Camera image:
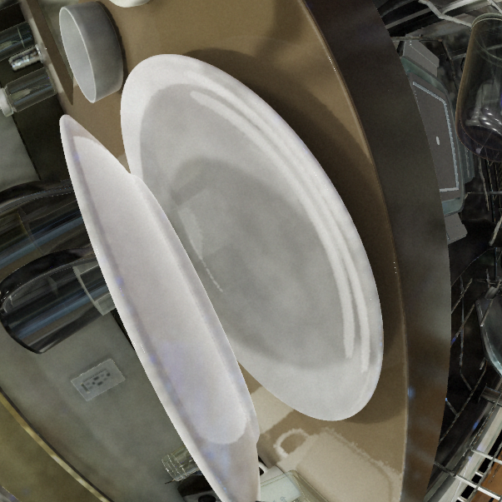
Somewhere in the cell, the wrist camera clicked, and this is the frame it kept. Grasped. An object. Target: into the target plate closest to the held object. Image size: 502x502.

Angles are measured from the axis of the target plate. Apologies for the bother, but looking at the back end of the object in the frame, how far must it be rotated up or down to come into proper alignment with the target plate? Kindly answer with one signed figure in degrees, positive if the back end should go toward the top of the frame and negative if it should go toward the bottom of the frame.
-6.6°
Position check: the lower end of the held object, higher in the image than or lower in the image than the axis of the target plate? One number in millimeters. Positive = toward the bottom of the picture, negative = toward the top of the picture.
15.8
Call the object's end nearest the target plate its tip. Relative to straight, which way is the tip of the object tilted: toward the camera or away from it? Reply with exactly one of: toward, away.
toward
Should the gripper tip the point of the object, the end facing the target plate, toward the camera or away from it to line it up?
Away from it
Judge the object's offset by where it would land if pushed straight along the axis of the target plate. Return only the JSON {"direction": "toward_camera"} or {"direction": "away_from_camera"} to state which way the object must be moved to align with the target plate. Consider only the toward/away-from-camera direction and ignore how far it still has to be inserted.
{"direction": "away_from_camera"}
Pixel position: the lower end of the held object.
(189, 310)
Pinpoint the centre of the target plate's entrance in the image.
(210, 260)
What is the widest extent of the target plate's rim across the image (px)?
396
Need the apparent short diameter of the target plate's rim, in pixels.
160
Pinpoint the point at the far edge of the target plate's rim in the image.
(182, 284)
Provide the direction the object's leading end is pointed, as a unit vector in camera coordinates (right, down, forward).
[0.90, -0.39, 0.18]
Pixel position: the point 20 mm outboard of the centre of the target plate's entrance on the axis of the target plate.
(176, 280)
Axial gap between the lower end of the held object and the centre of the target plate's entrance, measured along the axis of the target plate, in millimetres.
22.9 mm
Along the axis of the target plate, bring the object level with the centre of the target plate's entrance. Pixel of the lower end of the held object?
(228, 286)
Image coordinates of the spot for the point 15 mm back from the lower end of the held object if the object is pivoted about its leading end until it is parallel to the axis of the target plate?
(163, 326)
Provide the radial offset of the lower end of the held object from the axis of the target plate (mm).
16.2
